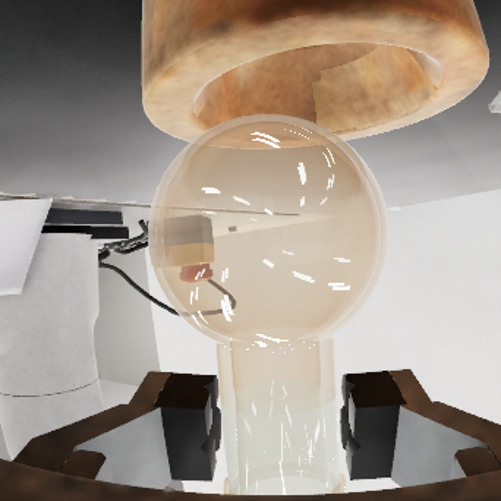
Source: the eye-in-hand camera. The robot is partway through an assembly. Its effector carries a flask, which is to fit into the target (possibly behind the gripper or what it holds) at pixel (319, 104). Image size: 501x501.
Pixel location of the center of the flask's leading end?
[263, 120]
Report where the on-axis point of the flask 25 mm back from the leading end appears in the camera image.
[268, 237]
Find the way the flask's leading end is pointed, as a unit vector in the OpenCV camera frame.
[-0.05, -0.99, 0.14]
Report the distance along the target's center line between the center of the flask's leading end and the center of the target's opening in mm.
4 mm
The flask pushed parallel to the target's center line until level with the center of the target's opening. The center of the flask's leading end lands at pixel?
[261, 104]
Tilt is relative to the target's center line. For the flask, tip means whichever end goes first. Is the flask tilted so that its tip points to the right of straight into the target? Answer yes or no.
yes
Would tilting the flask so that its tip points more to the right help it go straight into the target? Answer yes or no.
no
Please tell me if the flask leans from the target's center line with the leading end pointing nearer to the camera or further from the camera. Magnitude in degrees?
further, 0.7 degrees
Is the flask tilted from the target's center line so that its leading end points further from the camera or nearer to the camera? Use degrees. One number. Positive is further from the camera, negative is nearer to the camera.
0.7
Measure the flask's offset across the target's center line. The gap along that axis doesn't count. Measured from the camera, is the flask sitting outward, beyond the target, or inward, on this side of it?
Inward
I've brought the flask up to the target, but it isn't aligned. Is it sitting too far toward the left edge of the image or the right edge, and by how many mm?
The left edge, 13 mm
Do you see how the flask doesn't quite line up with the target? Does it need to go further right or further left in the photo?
It needs to go further right.
